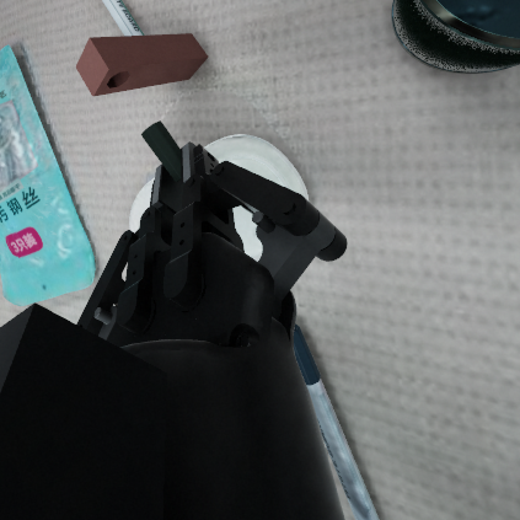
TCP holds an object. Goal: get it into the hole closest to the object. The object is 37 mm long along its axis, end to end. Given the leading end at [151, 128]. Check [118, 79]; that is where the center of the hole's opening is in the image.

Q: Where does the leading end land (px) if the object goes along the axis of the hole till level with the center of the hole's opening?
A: [120, 78]

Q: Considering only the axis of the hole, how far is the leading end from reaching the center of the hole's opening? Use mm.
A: 40.4 mm

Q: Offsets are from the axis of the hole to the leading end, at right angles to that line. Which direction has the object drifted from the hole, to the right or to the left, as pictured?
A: It has drifted to the right.

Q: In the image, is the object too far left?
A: No

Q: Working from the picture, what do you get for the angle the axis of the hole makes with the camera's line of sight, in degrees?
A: 63 degrees

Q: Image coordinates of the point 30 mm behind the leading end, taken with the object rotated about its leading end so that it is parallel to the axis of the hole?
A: [176, 168]

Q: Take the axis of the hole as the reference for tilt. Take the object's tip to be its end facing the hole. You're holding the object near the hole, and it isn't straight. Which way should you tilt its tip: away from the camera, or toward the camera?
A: away

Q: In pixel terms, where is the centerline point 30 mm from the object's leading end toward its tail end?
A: [179, 167]

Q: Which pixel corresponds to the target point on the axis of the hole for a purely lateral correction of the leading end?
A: [149, 129]

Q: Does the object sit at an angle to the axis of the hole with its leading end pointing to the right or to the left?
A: left
